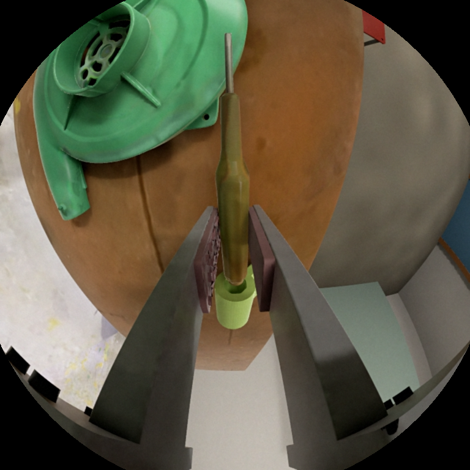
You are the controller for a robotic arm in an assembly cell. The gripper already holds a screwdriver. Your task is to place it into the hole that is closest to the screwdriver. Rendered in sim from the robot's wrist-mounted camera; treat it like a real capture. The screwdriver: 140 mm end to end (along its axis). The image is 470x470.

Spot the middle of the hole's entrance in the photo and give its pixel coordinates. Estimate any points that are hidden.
(235, 284)
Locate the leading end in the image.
(235, 281)
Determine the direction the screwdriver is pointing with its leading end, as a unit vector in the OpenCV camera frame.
[0.03, 0.84, 0.54]
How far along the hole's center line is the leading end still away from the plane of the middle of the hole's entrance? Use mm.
8.1 mm
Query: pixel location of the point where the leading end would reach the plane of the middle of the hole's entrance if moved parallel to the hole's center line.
(235, 288)
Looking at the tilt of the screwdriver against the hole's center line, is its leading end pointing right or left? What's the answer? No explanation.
Right
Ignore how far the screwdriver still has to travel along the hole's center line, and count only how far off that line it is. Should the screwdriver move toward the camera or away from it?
away
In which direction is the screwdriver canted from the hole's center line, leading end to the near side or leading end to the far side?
Near side
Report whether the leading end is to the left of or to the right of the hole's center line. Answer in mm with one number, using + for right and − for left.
0.3
